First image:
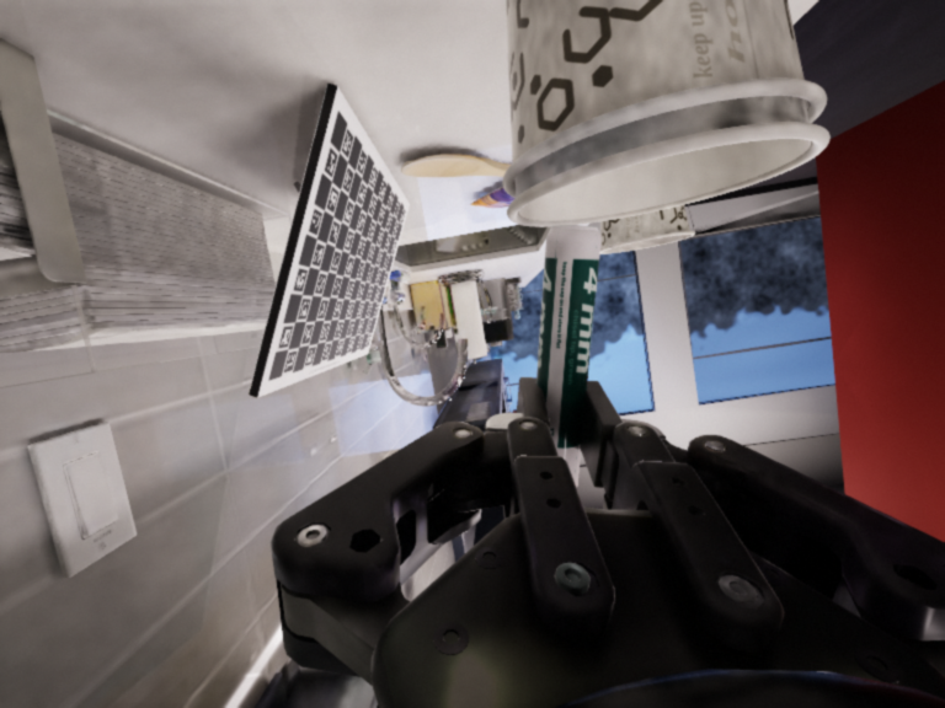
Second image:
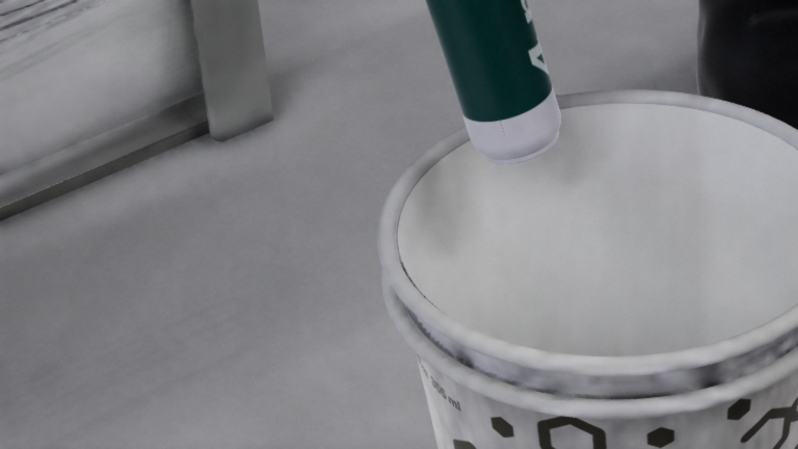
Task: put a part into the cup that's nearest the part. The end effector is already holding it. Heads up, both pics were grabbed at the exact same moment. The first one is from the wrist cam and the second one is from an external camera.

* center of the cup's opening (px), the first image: [648, 192]
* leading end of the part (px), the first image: [574, 226]
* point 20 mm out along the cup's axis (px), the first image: [656, 256]
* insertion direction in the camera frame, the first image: [-0.16, -0.98, -0.09]
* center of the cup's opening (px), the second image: [615, 215]
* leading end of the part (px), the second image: [521, 144]
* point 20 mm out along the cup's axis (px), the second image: [613, 124]
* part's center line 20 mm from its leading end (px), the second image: [492, 52]
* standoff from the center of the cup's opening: 6.0 mm
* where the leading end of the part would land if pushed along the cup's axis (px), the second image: [522, 170]
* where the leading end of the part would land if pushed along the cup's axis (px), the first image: [571, 208]

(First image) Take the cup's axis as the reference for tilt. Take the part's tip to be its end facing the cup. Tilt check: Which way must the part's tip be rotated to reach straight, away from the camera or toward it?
The tip must be rotated 4° away from the camera.

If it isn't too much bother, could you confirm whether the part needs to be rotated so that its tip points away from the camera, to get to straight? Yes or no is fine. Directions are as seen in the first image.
Yes

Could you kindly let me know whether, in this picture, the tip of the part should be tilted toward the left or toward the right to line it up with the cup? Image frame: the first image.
The tip should be tilted toward the left.

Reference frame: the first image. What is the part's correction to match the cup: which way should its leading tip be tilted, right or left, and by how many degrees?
Left, 13 degrees

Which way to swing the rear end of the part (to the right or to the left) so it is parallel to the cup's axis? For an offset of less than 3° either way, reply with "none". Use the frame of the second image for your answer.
right

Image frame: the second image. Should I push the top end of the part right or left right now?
Right

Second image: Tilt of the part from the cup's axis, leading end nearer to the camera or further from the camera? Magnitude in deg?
nearer, 5°
